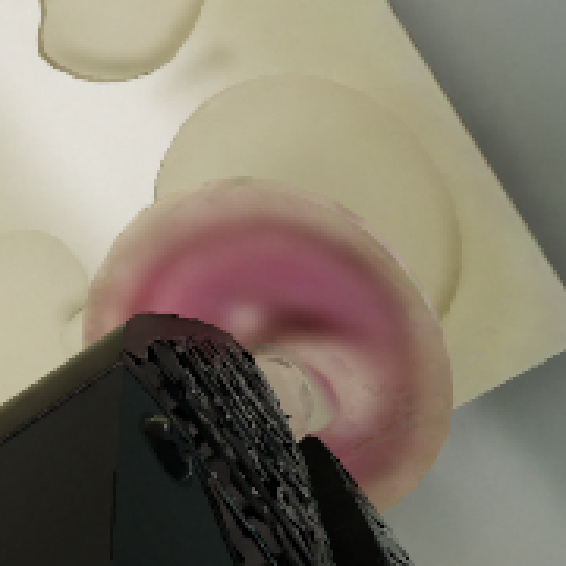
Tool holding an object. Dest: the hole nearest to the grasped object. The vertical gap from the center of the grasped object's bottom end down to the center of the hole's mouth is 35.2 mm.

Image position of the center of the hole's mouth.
(306, 237)

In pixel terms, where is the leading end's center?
(272, 356)

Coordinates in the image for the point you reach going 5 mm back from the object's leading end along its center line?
(268, 376)

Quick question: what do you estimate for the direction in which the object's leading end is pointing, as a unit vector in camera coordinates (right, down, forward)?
[0.15, -0.44, 0.89]

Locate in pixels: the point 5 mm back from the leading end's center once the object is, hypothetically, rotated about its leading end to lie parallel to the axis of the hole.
(267, 372)

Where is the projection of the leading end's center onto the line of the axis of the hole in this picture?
(281, 327)

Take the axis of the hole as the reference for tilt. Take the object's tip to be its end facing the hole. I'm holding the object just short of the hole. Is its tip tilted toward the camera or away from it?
Toward the camera.

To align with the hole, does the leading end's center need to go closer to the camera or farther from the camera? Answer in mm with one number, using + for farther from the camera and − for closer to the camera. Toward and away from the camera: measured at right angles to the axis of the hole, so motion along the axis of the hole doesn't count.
-4

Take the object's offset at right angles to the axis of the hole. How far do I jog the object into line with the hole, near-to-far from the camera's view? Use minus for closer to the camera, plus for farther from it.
-4 mm
